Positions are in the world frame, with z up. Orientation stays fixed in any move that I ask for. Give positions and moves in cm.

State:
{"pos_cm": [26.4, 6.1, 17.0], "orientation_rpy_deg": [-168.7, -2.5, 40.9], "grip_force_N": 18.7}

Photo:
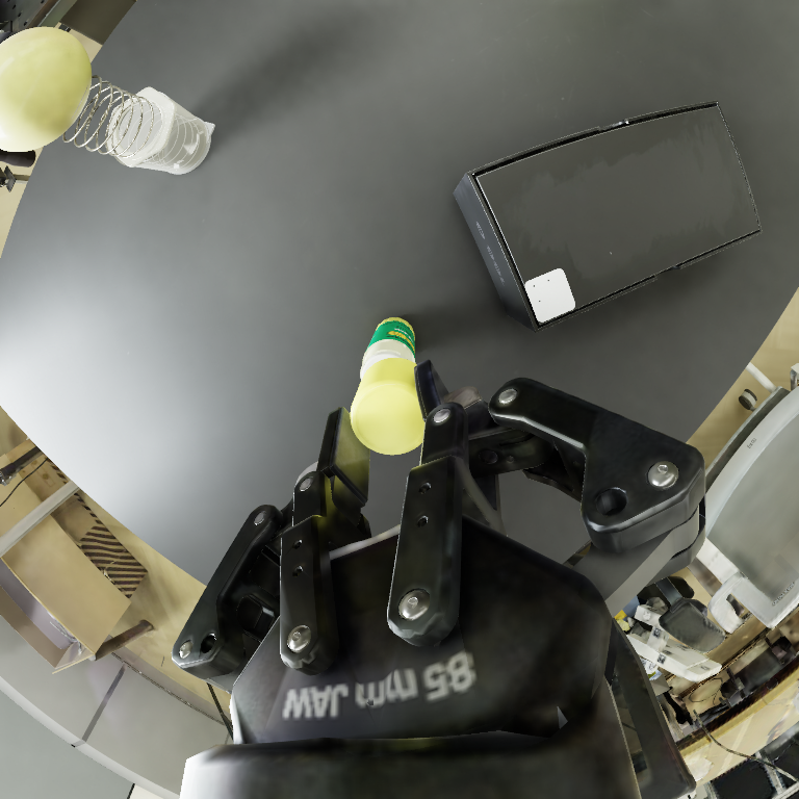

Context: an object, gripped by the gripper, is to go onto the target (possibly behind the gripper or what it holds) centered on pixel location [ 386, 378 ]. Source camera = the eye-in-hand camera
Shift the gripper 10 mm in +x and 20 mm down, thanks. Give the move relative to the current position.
[1.0, 0.0, -2.0]
